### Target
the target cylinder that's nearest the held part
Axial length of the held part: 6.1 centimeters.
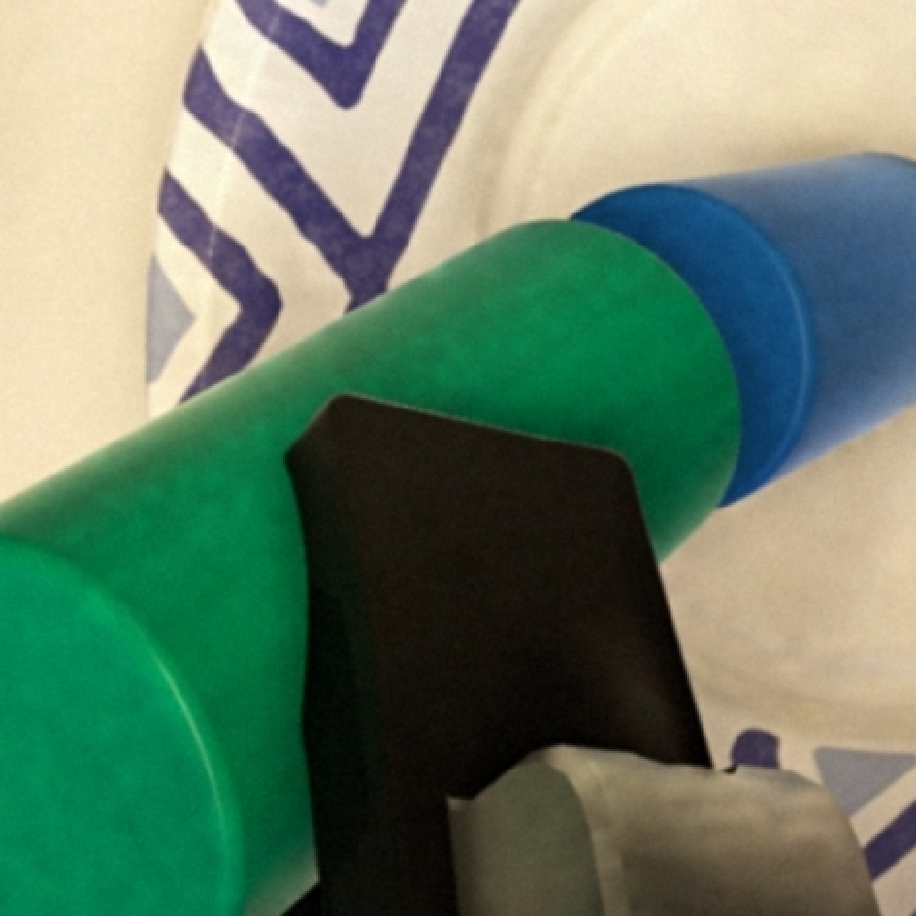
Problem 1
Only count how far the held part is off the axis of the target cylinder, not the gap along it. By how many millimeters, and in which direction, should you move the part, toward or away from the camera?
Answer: 1.8 mm away from the camera
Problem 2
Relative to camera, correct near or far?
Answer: Far
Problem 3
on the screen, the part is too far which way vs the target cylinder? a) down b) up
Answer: a
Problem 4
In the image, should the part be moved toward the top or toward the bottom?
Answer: Top
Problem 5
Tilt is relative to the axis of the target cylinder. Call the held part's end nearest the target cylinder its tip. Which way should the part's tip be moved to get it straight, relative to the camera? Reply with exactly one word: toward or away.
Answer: away
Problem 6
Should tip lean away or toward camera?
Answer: away
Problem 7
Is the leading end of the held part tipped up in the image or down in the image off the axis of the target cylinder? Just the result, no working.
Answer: Up
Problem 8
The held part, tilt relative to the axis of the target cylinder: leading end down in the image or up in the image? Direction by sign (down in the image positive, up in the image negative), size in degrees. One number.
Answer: -11
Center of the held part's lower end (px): (585, 386)
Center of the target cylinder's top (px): (655, 351)
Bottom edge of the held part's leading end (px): (655, 550)
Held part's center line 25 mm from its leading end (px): (405, 515)
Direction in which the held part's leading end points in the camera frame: [0.47, -0.20, 0.86]
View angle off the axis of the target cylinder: 26°
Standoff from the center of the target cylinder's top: 17.7 mm
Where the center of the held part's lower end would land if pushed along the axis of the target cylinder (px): (676, 357)
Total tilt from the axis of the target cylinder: 13°
